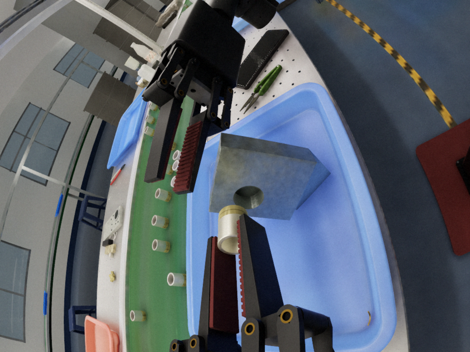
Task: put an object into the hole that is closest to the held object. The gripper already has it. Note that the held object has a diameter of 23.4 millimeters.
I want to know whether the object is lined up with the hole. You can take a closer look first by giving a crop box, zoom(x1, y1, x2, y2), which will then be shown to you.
zoom(180, 150, 280, 250)
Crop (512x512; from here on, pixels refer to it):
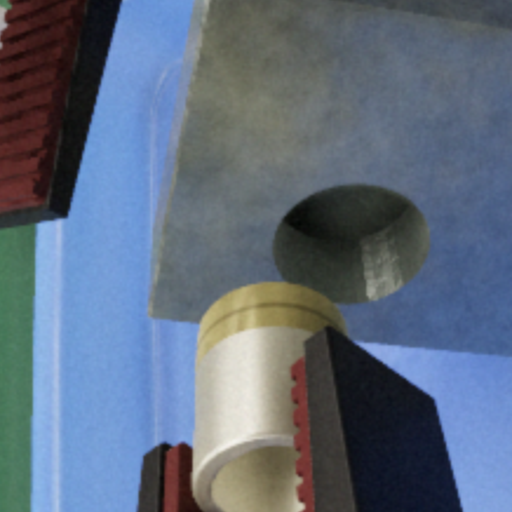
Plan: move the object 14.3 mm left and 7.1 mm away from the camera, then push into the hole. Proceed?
Not yet. That move goes the wrong way. Shift the object 14.3 mm right and 7.1 mm away from the camera. Then slide it straight in.
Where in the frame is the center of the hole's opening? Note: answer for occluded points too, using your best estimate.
(351, 246)
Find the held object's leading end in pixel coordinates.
(273, 337)
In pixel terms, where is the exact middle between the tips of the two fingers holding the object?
(287, 448)
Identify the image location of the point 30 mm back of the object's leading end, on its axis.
(277, 490)
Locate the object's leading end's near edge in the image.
(265, 281)
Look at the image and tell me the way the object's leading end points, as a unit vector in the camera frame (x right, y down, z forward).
[-0.03, -0.56, 0.83]
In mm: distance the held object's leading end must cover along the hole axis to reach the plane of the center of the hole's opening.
27.6 mm
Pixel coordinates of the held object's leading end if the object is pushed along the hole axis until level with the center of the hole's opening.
(267, 224)
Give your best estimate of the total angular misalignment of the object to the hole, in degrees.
1.3°
